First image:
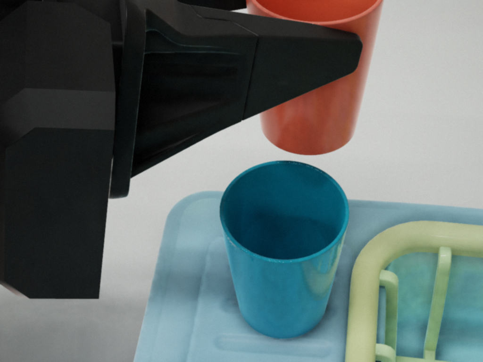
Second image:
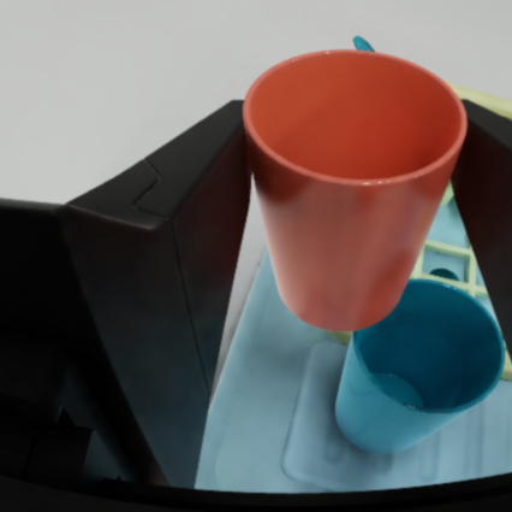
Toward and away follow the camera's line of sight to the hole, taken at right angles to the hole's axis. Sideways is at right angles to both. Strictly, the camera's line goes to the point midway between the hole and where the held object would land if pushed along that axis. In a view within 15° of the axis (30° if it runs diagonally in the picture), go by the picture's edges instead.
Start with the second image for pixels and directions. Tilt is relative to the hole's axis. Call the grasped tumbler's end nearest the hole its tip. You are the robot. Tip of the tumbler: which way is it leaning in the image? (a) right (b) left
a
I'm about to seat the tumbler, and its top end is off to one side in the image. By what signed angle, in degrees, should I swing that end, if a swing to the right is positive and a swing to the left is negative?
8°
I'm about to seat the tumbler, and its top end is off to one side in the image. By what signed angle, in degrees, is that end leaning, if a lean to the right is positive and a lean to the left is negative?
-8°
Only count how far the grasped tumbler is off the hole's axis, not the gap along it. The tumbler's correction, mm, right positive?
28 mm
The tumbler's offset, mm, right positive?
-28 mm
